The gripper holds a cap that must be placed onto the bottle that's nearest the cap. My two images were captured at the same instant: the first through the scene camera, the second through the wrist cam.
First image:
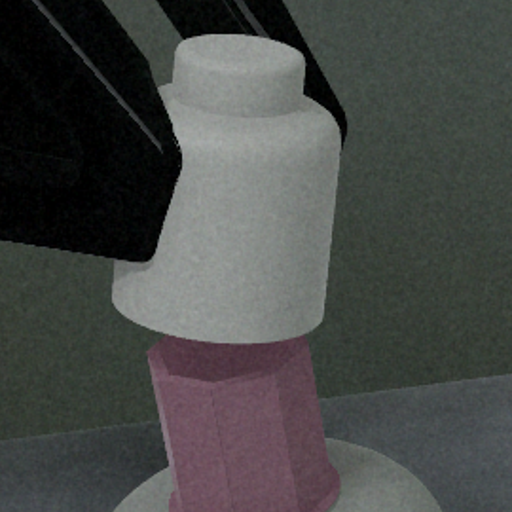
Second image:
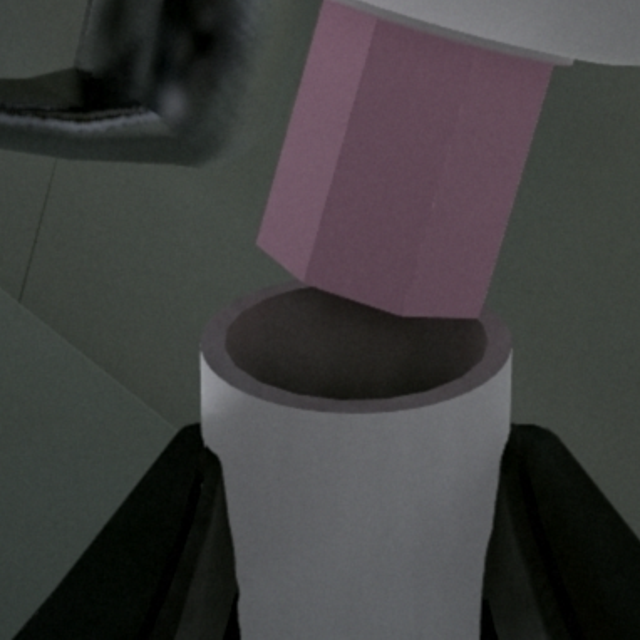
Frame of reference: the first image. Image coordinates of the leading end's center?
[217, 304]
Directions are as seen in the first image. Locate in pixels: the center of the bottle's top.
[226, 346]
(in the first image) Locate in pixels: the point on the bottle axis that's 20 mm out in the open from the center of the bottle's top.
[196, 186]
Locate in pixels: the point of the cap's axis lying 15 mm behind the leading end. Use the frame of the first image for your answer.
[229, 176]
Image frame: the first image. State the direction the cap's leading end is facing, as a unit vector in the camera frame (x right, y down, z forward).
[-0.09, 0.94, 0.34]
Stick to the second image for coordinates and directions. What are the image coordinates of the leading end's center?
[356, 335]
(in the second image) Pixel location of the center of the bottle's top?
[374, 269]
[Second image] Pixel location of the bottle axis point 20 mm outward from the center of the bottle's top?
[305, 513]
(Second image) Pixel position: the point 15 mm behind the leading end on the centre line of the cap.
[355, 515]
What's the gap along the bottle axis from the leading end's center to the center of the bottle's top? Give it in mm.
5 mm
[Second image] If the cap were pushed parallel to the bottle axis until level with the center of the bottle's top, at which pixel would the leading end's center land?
[374, 270]
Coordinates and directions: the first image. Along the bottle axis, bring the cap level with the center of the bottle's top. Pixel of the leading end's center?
[225, 346]
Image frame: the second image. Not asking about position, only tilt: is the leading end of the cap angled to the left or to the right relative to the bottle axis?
Left
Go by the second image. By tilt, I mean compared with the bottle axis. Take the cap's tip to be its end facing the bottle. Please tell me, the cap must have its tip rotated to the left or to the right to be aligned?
To the right.
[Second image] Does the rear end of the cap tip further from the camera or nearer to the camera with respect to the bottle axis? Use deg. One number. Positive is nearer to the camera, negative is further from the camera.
-7
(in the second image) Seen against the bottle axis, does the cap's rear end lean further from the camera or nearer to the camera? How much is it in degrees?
Further, 7°
